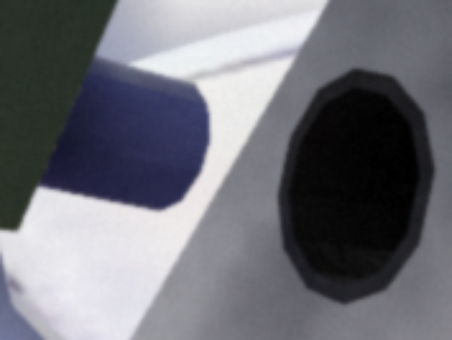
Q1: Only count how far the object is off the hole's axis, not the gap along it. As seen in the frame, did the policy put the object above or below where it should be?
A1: Above
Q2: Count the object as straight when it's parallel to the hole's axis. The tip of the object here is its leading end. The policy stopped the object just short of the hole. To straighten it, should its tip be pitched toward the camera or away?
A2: Its tip should be pitched toward the camera.
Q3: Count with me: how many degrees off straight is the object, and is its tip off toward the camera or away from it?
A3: 3 degrees, away from the camera.
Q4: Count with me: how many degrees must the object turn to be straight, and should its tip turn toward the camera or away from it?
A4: 3 degrees, toward the camera.
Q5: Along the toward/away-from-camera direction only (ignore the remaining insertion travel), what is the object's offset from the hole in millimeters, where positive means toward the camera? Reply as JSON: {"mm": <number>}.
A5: {"mm": -4.4}
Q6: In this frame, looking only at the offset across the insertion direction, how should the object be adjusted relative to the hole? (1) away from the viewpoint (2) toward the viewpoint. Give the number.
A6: 2
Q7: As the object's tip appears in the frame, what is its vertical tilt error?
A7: Tip tilted down
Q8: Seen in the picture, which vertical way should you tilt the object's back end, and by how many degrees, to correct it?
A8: Down, 4°
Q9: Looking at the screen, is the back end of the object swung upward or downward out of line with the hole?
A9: upward
